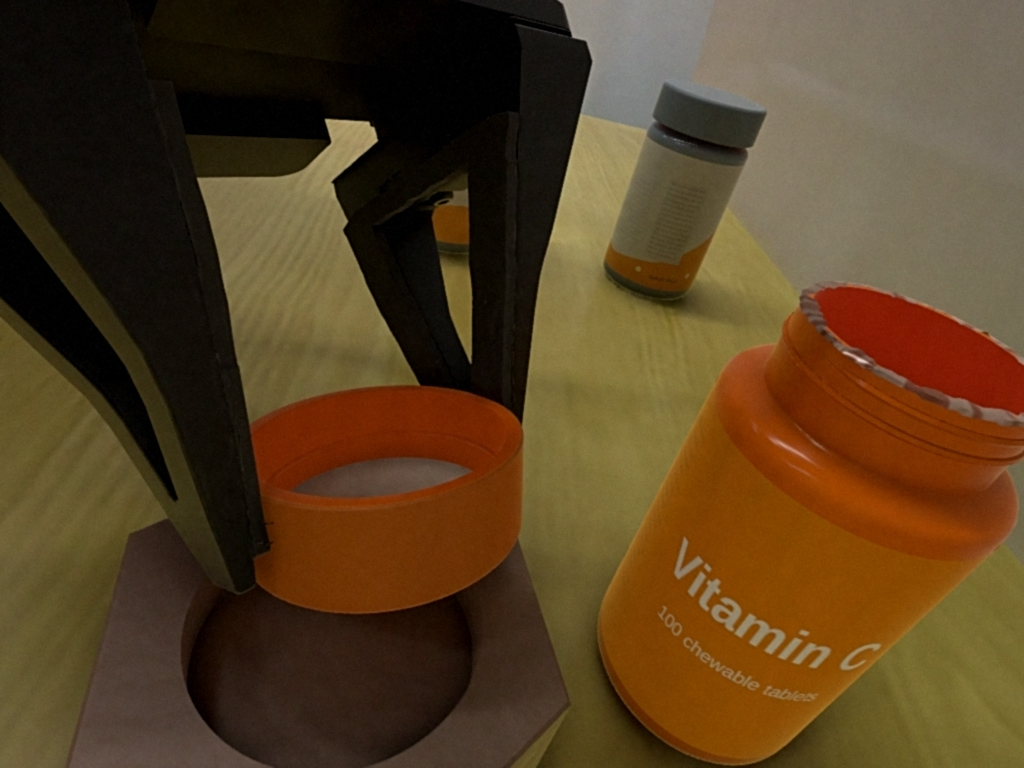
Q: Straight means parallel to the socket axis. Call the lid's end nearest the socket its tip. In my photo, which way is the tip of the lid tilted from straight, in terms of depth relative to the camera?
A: Toward the camera

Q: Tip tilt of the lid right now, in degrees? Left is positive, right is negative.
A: -10°

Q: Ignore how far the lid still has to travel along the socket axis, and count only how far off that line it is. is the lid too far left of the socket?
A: no

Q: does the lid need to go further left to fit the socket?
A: yes

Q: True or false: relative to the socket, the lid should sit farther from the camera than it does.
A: False

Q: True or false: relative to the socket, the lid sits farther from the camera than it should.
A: True

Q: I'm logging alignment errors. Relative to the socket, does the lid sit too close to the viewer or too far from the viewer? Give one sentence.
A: It sits too far from the viewer.
